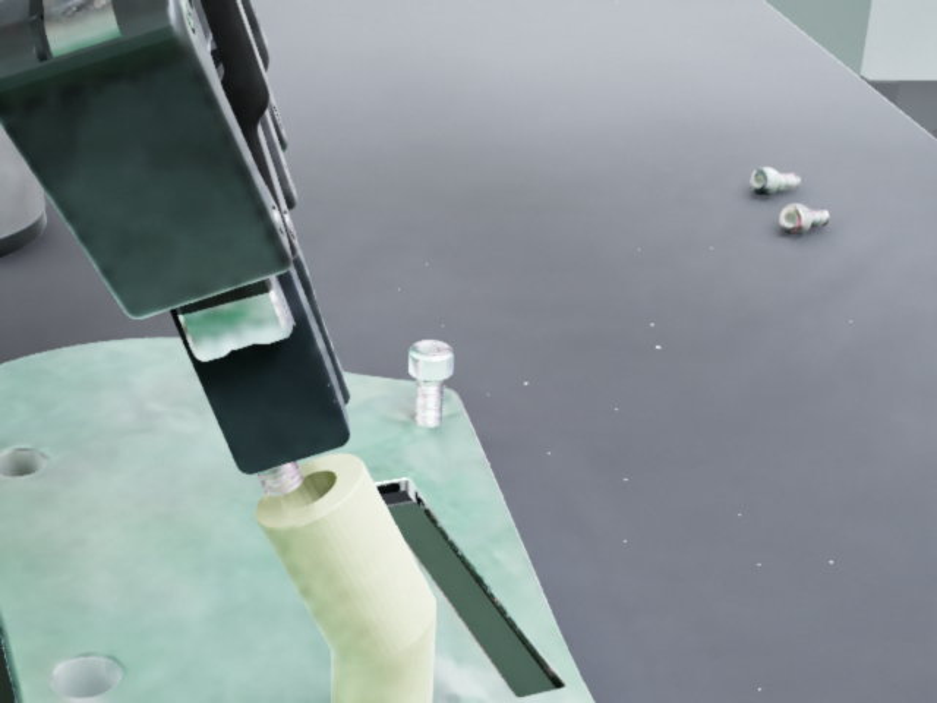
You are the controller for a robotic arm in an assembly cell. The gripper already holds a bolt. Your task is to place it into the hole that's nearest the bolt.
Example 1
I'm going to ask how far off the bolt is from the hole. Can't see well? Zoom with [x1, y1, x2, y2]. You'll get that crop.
[240, 430, 390, 580]
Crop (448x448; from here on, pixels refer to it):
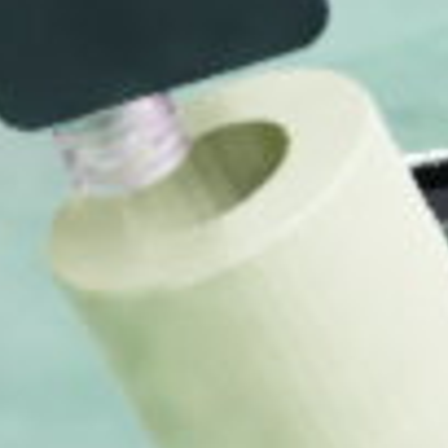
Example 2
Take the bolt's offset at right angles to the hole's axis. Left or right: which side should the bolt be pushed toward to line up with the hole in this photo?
right
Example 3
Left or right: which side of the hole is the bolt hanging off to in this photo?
left
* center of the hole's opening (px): (206, 176)
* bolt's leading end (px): (132, 161)
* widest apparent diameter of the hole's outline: 186 px
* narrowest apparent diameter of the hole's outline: 81 px
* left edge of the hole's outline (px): (124, 222)
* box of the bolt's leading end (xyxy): [73, 125, 191, 197]
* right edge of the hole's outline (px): (287, 131)
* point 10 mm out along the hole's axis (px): (137, 52)
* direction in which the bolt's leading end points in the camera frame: [0.31, 0.86, 0.41]
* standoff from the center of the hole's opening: 3 mm
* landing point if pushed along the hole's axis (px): (155, 202)
